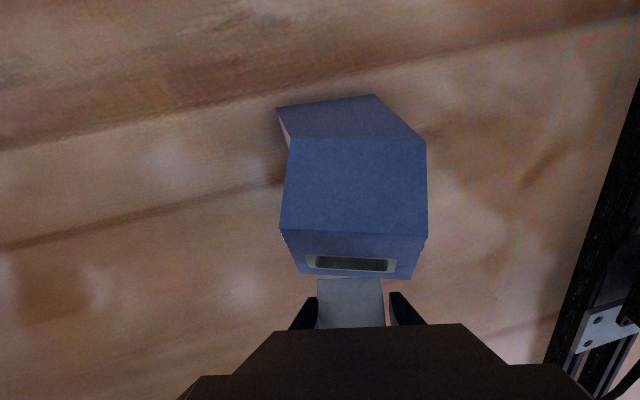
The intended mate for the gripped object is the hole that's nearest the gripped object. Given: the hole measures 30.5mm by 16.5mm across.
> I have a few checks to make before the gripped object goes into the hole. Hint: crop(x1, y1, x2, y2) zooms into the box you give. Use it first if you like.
crop(280, 210, 410, 340)
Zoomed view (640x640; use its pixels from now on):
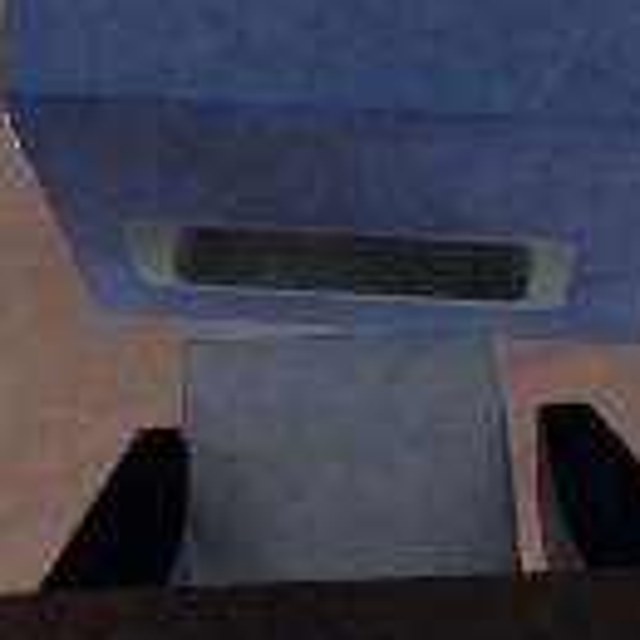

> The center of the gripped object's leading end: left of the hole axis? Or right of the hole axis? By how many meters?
0.0003 m left

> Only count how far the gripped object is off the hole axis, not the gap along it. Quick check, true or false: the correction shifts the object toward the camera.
False

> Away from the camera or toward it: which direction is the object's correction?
Away from the camera.

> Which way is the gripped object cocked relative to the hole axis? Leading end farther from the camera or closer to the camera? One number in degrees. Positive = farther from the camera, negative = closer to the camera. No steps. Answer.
-1

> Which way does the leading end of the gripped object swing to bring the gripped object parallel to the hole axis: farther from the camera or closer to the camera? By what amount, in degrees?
1° farther

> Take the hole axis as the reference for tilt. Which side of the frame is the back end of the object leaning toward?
Right
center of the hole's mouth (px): (347, 265)
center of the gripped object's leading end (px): (339, 343)
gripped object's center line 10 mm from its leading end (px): (346, 470)
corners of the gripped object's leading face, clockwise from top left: (177, 335), (499, 318), (493, 351), (189, 367)
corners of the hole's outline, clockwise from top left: (157, 224), (536, 245), (525, 303), (176, 283)
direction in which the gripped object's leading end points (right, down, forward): [-0.03, -0.91, 0.41]
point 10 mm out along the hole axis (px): (340, 382)
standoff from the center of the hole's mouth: 0.0081 m
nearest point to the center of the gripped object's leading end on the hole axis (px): (342, 360)
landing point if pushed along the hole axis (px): (344, 246)
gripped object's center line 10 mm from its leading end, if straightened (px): (332, 469)
